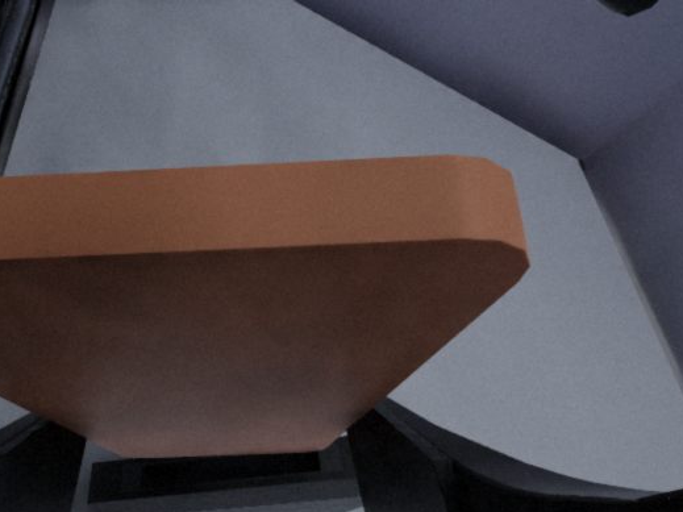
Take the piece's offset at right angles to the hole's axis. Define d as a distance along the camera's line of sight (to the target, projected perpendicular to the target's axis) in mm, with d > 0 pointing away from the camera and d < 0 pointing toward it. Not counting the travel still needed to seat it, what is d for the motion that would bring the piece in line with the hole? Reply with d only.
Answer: 1.9
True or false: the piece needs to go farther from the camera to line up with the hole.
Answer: True
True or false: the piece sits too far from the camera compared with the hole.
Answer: False
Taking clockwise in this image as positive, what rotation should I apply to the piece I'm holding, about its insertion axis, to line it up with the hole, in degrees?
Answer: -2°
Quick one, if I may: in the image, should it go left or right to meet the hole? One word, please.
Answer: left
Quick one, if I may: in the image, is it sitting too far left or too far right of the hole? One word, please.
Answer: right
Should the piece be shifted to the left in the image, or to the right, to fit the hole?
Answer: It should be shifted to the left.
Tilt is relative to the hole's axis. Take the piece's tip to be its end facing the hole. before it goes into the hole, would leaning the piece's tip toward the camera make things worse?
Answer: no
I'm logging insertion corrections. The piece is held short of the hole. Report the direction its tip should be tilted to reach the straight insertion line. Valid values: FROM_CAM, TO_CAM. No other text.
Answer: TO_CAM
